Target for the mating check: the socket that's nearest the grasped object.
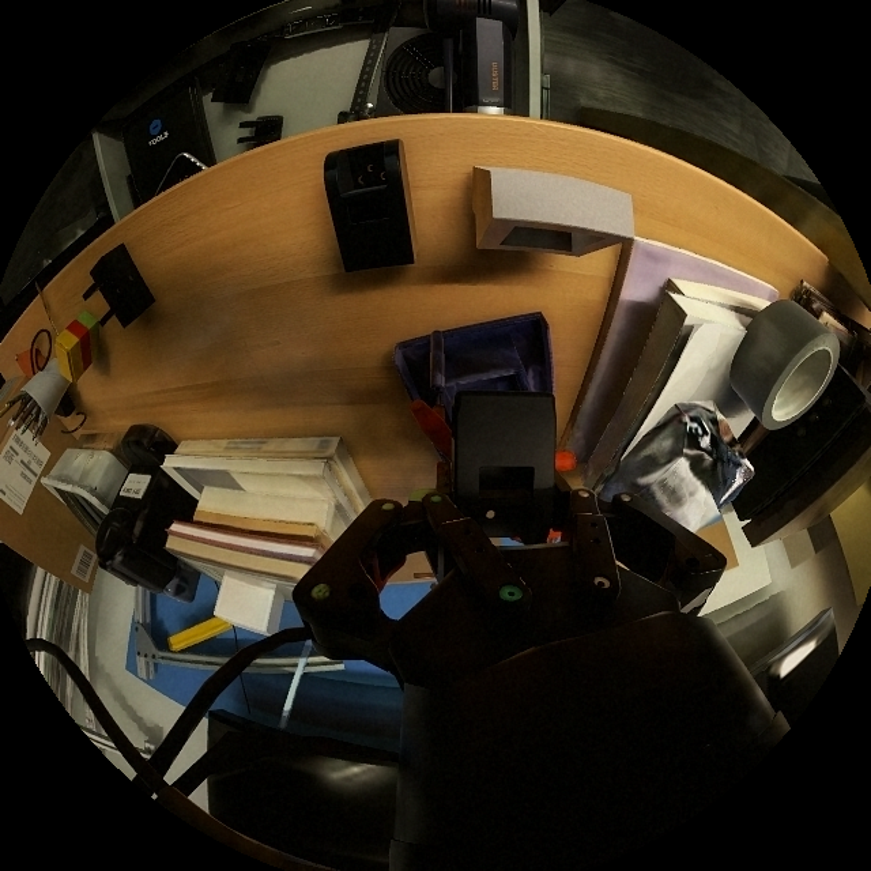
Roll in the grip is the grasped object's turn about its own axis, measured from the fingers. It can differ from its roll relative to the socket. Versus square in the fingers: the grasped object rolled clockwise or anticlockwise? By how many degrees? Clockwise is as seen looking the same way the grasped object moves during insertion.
Anticlockwise, 1 degree
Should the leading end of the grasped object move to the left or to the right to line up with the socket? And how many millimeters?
Right, 24.9 mm
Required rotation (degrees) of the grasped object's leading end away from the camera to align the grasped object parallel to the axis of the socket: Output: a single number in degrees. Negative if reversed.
-19
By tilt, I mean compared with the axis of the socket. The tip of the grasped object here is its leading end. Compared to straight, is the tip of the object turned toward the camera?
No
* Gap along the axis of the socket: 81.9 mm
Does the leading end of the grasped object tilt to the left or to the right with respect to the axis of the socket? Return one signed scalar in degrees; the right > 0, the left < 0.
-4
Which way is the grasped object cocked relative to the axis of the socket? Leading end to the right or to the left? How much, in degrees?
Left, 4 degrees
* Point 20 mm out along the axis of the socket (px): (549, 275)
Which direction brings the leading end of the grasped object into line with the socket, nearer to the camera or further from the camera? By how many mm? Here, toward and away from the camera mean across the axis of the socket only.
Unclear from this view: somewhere between 21.0 mm further and 35.0 mm further. I'd look again from closer, or from another side.
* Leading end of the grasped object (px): (498, 394)
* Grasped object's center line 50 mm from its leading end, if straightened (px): (493, 482)
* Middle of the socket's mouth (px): (548, 240)
